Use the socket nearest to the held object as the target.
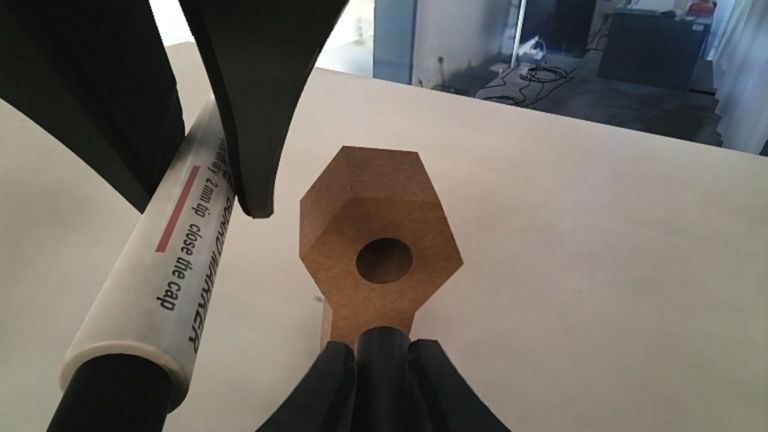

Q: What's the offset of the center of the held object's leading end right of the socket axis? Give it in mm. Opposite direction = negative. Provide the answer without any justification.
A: -4.7

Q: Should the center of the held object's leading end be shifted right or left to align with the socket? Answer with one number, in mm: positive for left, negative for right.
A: -4.7

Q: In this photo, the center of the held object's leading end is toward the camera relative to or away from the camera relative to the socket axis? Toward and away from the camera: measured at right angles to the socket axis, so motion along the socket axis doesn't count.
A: Away

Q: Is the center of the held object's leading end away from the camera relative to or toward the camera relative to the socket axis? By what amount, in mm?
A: Away, 7.8 mm

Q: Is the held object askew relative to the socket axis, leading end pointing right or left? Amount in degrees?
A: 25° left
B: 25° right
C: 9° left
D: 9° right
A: D

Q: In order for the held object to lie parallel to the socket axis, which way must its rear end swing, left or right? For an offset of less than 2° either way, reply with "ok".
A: Right

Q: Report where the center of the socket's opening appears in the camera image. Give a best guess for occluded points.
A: [384, 261]

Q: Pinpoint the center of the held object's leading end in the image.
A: [383, 345]

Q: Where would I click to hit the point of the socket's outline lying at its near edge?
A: [380, 238]

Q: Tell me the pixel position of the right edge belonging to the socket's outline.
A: [412, 255]

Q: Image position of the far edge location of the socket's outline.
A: [388, 283]

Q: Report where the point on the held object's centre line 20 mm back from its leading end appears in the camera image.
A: [382, 414]

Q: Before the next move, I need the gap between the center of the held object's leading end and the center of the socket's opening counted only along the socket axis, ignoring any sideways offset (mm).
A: 23.9 mm

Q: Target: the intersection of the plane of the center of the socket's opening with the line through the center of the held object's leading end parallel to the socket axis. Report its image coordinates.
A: [372, 285]

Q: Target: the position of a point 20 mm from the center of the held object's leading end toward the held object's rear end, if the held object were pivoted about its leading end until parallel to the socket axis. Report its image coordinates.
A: [396, 413]
